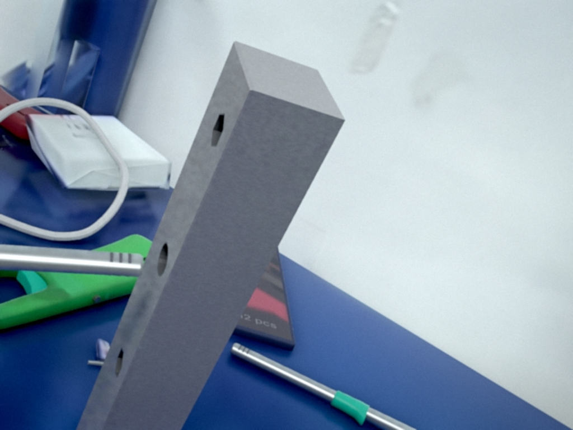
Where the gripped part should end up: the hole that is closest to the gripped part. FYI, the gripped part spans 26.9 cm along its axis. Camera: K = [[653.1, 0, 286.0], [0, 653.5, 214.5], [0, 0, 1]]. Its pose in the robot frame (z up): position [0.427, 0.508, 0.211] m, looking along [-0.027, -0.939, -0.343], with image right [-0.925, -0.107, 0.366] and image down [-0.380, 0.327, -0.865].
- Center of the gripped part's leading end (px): [142, 266]
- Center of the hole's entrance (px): [162, 259]
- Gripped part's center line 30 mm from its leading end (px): [36, 261]
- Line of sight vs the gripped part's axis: 82 deg
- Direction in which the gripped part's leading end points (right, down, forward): [0.94, 0.07, 0.35]
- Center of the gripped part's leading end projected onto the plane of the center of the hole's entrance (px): [162, 269]
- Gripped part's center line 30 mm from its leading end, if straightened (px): [39, 245]
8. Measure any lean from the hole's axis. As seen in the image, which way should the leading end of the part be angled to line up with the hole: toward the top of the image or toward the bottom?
bottom
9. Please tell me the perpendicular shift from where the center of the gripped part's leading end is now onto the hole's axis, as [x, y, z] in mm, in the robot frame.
[1.2, -2.7, 2.0]
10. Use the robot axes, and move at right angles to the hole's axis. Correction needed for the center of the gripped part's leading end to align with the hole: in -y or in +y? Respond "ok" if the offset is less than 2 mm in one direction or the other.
-y
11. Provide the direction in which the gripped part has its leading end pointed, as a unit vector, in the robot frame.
[-0.90, -0.40, 0.16]
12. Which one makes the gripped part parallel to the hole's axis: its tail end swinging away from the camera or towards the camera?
Towards
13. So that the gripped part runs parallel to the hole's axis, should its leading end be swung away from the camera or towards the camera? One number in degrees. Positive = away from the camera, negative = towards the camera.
4
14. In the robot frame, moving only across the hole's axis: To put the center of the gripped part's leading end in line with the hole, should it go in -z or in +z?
+z
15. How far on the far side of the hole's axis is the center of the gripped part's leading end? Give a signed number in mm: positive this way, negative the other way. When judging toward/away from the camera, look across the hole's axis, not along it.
-2
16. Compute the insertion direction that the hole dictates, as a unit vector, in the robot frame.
[-0.92, -0.39, 0.00]
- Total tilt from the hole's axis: 9 deg
